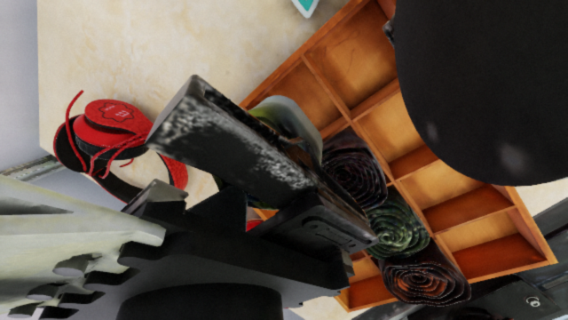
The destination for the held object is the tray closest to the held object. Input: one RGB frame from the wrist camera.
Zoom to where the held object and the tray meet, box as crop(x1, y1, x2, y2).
crop(200, 20, 410, 230)
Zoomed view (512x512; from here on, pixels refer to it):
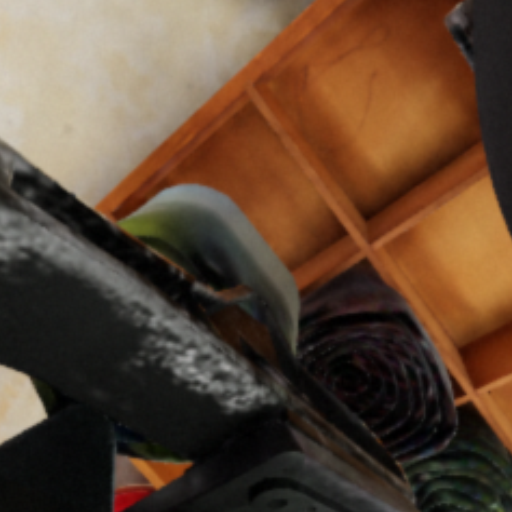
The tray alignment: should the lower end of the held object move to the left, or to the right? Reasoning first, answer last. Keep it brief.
Leading end at [189, 295], tray at [230, 230]
Gap along the axis ≈ 31.6 mm
Pushed straight in, it lands at [206, 272]
Its miss has a component of 23.5 px to the left
Scale that way ≈ 2.14 px/mm
Offset = 23.5 / 2.14 = 11.0 mm
Final answer: right
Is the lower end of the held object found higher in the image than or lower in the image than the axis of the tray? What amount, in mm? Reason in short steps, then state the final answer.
Leading end at [189, 295], tray at [230, 230]
Gap along the axis ≈ 31.6 mm
Pushed straight in, it lands at [206, 272]
Its miss has a component of 43.6 px toward the bottom of the picture
Scale that way ≈ 2.13 px/mm
Offset = 43.6 / 2.13 = 20.5 mm
Final answer: 20.5 mm lower
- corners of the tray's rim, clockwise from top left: [110, 212], [244, 88], [362, 249], [219, 345]
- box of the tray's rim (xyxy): [110, 88, 362, 345]
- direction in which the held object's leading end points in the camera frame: [0.18, -0.45, 0.88]
